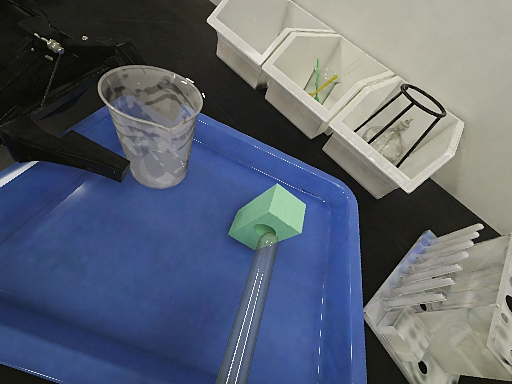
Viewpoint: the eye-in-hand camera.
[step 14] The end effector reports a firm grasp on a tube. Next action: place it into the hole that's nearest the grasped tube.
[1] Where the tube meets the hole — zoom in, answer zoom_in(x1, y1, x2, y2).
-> zoom_in(190, 210, 310, 330)
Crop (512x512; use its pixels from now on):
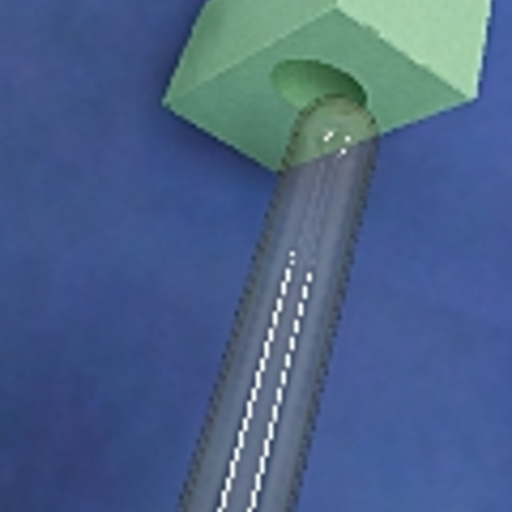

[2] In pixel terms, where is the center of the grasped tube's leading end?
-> (344, 102)

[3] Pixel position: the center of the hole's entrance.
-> (317, 88)

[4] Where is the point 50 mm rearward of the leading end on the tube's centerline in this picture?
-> (283, 334)

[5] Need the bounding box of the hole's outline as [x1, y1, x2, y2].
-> [269, 59, 366, 115]

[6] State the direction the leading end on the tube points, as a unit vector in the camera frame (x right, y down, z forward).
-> [0.27, -0.73, 0.63]

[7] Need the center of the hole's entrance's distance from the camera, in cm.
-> 19.8 cm

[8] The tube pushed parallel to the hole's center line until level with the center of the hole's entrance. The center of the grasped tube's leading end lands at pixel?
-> (346, 97)
